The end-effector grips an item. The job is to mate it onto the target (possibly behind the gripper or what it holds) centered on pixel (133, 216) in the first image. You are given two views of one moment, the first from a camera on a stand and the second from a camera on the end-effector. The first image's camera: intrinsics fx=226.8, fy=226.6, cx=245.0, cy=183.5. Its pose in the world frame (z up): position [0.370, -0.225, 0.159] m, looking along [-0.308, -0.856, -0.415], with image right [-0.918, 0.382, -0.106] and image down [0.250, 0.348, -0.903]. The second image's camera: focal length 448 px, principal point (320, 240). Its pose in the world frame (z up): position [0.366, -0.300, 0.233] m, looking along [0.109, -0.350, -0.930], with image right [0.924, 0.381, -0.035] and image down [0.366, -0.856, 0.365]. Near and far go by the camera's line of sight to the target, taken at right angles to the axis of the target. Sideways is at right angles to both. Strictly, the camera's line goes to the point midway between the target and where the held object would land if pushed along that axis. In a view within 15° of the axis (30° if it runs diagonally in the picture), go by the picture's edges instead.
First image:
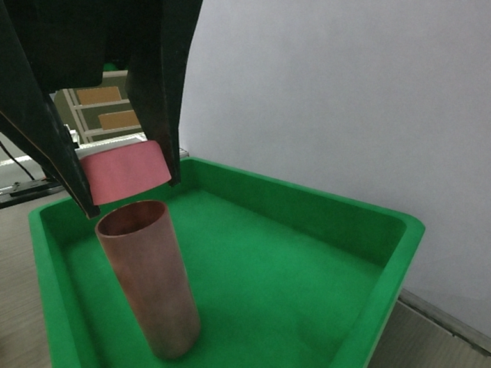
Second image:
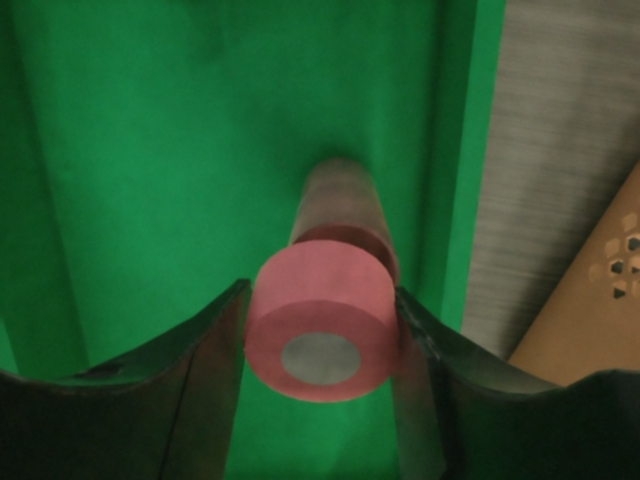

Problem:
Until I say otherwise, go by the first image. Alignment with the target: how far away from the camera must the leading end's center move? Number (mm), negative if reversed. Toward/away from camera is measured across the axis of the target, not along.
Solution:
-0.6
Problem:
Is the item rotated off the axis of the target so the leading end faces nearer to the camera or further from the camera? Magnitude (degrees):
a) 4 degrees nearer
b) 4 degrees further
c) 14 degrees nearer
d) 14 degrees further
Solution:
c
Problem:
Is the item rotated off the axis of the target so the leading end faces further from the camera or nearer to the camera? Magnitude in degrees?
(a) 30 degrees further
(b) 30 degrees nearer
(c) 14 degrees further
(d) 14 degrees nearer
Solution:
d
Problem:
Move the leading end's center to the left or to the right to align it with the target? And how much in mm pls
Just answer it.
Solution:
left, 5.5 mm
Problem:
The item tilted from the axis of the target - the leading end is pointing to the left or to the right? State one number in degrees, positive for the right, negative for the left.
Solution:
3
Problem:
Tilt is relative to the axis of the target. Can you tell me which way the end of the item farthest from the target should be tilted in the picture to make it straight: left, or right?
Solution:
Right
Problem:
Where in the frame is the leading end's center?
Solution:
(134, 189)
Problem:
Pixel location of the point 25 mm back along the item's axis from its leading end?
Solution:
(117, 149)
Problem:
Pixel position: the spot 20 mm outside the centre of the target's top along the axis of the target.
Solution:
(122, 186)
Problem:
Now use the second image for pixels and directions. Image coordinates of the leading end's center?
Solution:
(323, 296)
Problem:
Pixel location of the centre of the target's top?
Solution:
(340, 276)
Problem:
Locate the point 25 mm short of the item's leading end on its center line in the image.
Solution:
(320, 359)
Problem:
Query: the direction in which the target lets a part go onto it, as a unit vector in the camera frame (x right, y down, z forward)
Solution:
[0.03, -0.36, 0.93]
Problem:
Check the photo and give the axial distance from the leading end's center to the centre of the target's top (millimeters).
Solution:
16.0 mm
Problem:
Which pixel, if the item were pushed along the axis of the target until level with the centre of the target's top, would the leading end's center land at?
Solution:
(325, 274)
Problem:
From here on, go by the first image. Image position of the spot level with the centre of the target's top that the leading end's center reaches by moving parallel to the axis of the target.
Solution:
(142, 212)
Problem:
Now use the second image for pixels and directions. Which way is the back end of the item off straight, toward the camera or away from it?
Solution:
Away from the camera, by 14°.
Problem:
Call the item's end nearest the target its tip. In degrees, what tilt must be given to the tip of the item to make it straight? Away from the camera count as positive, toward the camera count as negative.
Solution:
+14°
